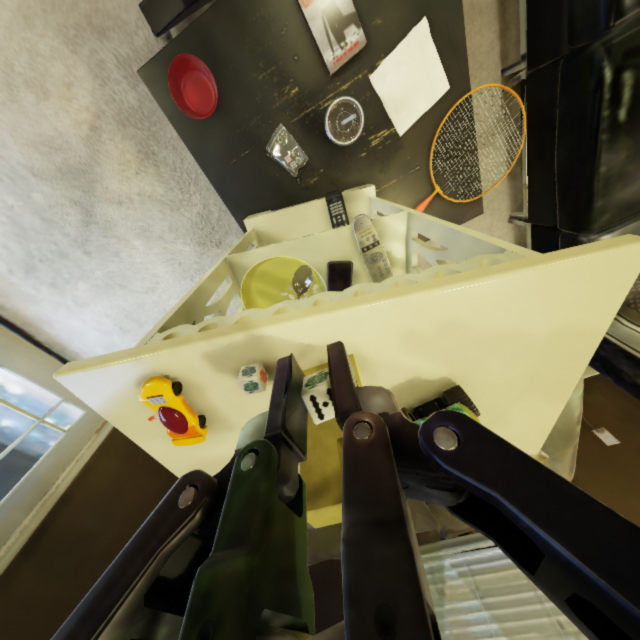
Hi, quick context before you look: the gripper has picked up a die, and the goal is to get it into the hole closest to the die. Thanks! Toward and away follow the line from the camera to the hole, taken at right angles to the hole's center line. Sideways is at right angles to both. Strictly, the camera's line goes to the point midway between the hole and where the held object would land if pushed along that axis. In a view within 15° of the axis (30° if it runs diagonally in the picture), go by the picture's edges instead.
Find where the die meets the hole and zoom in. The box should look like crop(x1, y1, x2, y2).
crop(260, 380, 400, 520)
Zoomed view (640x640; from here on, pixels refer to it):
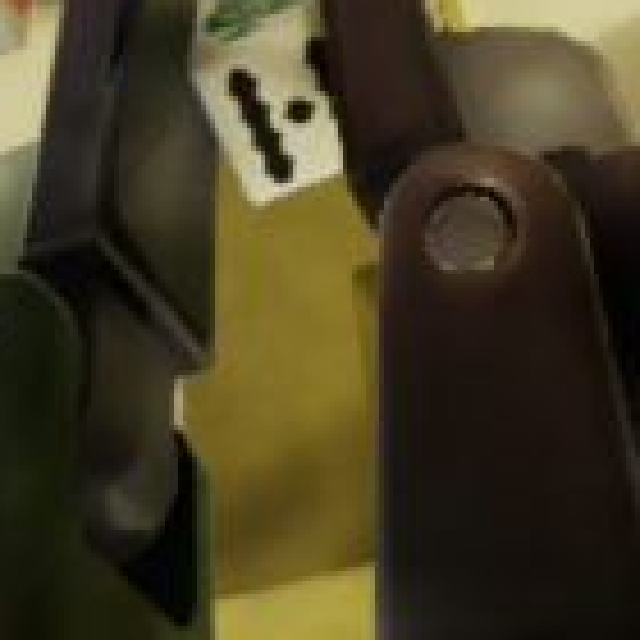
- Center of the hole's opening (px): (428, 320)
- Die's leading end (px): (320, 131)
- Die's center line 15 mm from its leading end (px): (266, 4)
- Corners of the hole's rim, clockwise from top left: (349, 268), (482, 230), (519, 381), (369, 420)
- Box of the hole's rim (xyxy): [349, 230, 519, 420]
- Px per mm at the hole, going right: 9.1
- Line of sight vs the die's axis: 57°
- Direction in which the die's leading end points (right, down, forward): [0.36, 0.91, 0.22]
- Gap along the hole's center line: 31.8 mm
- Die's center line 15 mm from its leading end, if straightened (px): (265, 38)
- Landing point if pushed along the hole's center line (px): (414, 289)
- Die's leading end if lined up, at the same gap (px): (334, 162)

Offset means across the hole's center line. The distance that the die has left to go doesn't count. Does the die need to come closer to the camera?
Yes.

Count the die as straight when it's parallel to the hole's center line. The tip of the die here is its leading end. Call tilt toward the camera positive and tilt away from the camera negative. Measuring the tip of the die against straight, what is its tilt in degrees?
+17°

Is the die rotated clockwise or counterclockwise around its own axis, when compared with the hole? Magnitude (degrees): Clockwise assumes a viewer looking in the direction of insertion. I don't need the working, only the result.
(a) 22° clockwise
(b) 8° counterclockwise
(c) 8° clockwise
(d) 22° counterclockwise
b

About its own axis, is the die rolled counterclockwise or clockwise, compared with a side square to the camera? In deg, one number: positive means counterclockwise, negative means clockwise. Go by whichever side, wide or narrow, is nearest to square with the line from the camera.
-7
